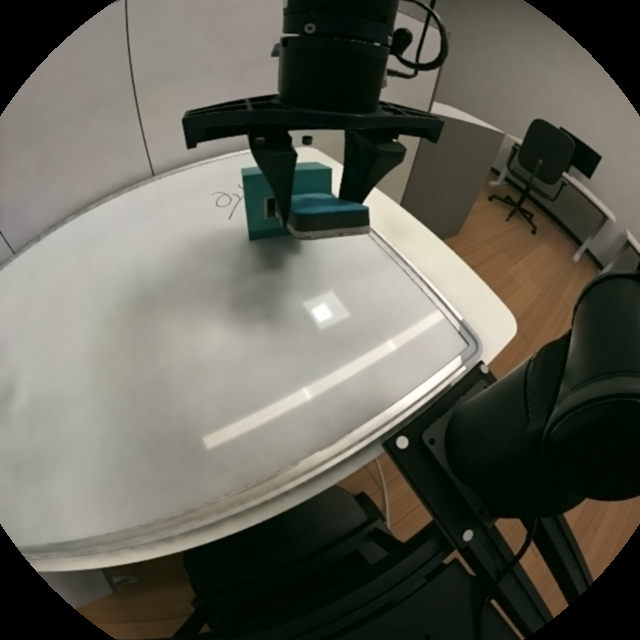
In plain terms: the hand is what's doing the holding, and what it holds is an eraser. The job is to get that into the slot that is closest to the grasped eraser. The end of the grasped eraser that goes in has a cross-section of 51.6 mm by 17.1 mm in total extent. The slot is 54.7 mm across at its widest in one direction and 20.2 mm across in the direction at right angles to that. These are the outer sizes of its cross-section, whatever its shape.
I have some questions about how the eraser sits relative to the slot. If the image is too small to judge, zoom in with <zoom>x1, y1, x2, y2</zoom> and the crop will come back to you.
<zoom>240, 150, 370, 280</zoom>
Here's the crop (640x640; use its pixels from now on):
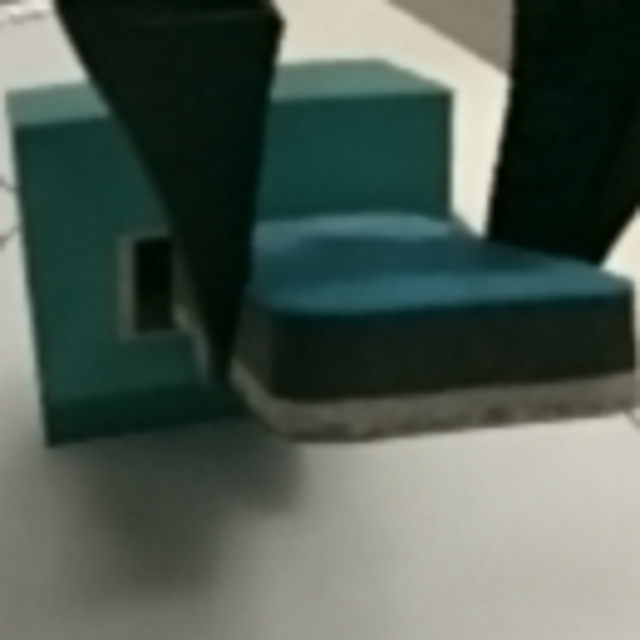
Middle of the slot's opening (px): [264, 272]
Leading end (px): [290, 262]
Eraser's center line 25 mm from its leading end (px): [320, 277]
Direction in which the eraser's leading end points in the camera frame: [-0.29, -0.51, 0.81]
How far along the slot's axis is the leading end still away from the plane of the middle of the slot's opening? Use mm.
Hard to tell at this size: about 0 to 7 mm. A closer look would help.
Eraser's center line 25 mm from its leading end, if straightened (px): [322, 298]
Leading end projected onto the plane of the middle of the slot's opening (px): [287, 259]
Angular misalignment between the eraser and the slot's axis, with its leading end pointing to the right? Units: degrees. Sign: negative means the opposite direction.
0
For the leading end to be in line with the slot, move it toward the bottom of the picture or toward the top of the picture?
Down
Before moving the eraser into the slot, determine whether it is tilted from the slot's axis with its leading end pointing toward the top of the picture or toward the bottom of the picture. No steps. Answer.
Down
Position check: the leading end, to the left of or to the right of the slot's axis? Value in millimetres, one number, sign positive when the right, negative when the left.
5
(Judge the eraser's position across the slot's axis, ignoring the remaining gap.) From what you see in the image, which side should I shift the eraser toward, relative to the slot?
The left
